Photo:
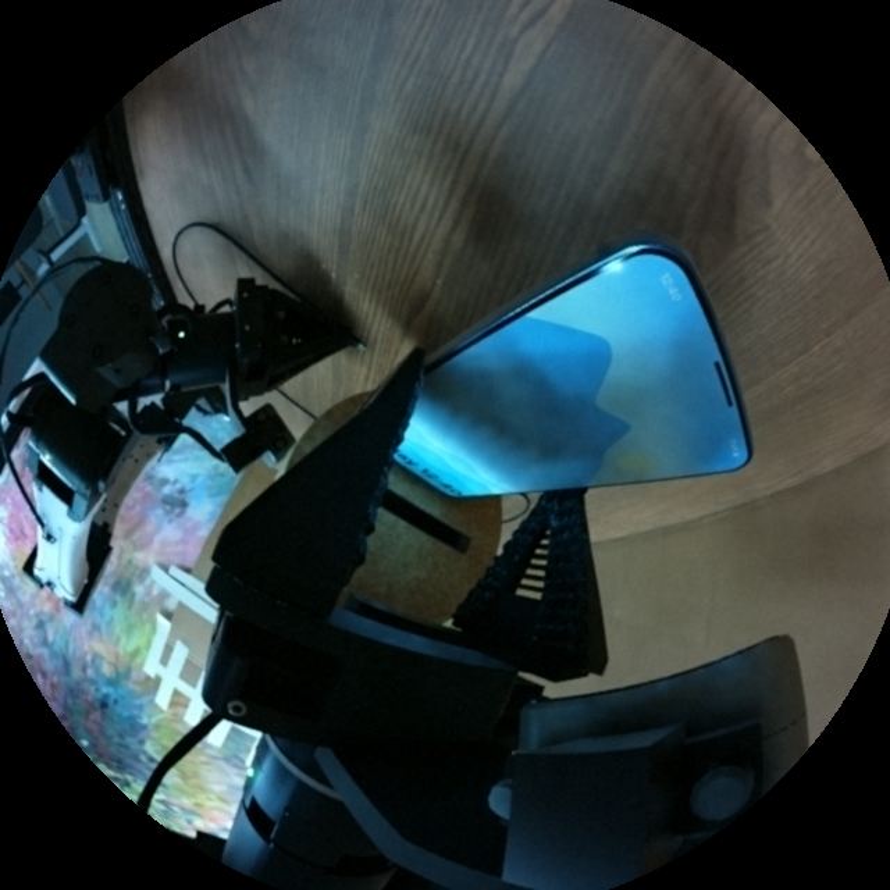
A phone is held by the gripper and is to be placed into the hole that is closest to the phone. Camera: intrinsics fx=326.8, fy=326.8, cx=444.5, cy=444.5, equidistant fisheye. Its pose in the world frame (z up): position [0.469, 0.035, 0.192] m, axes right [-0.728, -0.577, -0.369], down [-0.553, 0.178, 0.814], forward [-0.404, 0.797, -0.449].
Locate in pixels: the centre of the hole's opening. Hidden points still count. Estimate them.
(410, 513)

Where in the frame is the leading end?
(403, 458)

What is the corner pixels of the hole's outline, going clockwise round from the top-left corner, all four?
(357, 469), (462, 534), (456, 549), (348, 485)

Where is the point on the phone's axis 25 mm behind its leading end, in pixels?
(426, 452)

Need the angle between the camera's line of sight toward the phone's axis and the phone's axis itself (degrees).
28 degrees

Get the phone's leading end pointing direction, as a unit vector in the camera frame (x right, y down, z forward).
[-0.56, 0.16, 0.82]

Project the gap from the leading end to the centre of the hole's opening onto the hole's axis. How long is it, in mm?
2.5 mm

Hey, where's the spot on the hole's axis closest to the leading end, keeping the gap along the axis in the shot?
(412, 513)

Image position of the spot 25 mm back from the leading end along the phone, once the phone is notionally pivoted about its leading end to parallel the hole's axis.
(427, 451)

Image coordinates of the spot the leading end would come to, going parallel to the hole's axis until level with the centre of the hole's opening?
(401, 459)

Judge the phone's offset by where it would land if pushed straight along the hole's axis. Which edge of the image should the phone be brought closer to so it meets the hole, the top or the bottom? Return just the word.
bottom

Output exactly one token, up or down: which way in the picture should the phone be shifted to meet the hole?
down

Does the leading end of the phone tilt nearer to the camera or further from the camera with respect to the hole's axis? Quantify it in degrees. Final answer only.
Further, 2 degrees

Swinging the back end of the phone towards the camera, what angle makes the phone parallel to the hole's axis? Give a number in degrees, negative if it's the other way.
-2

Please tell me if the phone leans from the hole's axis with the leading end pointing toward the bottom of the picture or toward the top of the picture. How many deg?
Up, 1 degree

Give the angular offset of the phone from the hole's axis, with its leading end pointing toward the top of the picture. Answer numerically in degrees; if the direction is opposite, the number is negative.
1

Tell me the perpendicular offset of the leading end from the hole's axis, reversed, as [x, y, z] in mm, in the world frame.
[-19.5, 0.0, 24.0]

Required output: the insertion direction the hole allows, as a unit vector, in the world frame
[0.00, 1.00, 0.00]

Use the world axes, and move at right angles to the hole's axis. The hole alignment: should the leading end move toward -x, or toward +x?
-x

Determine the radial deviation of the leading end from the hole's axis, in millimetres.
30.9 mm
